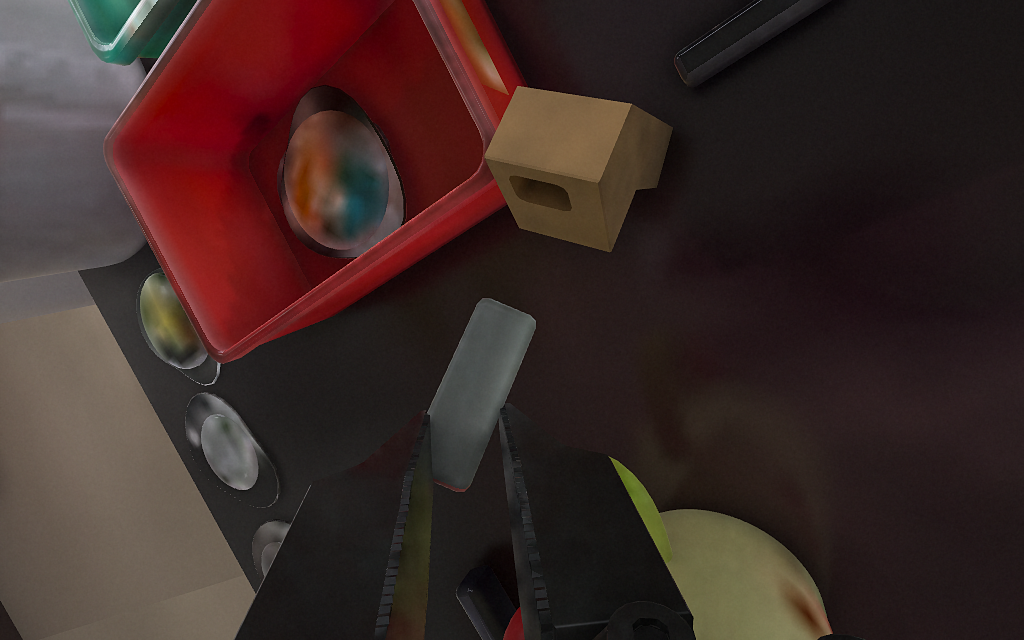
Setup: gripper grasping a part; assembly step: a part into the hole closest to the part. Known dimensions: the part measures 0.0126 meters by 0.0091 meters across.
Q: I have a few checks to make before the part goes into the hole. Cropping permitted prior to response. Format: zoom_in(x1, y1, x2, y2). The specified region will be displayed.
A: zoom_in(320, 130, 790, 600)
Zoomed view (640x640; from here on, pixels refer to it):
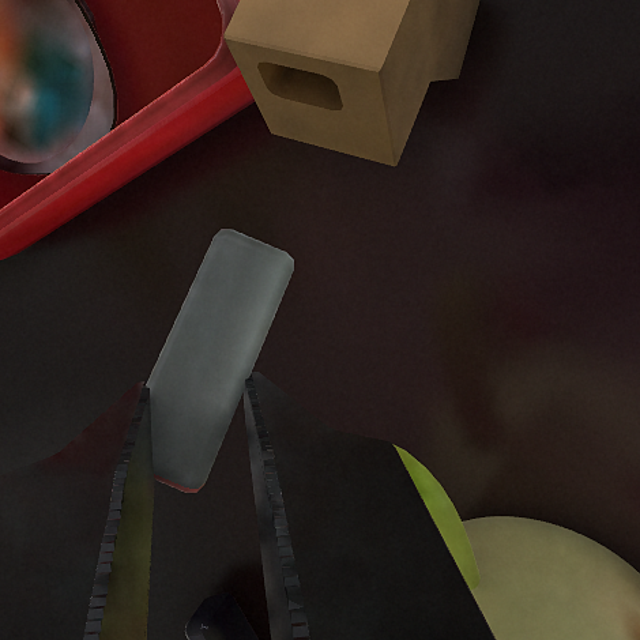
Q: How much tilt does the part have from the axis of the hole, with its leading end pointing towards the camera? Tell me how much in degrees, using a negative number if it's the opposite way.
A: -4.3
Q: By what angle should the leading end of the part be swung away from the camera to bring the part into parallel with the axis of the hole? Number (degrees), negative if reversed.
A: -4.3
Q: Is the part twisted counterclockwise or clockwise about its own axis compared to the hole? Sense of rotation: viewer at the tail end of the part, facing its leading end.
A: Clockwise
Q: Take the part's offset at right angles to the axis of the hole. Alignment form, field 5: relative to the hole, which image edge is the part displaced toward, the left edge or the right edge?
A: Right edge
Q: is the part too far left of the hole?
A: no
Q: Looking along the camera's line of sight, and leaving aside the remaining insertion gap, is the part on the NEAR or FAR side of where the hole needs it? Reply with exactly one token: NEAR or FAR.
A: NEAR
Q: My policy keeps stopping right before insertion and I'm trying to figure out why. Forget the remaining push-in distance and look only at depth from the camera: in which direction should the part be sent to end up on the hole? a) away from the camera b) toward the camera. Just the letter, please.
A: a
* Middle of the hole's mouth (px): (300, 86)
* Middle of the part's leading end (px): (258, 245)
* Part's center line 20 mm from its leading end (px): (204, 369)
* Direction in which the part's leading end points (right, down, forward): [0.38, -0.88, 0.28]
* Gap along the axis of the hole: 30.0 mm
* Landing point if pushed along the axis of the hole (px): (331, 76)
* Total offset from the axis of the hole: 8.7 mm
